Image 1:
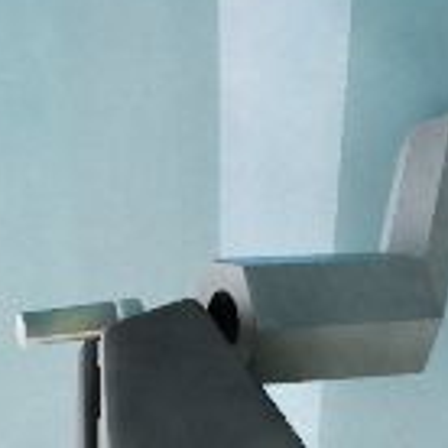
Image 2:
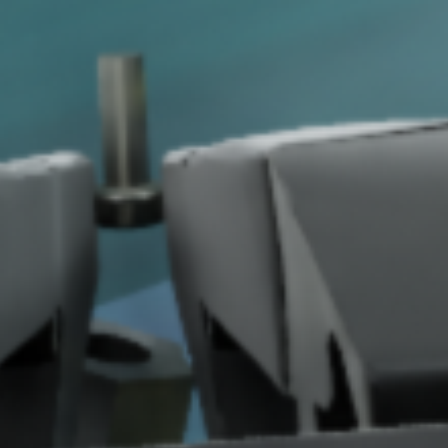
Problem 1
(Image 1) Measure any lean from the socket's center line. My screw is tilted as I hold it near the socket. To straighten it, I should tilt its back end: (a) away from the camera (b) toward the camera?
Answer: b
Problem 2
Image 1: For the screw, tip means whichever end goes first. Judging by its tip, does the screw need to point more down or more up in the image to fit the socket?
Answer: down
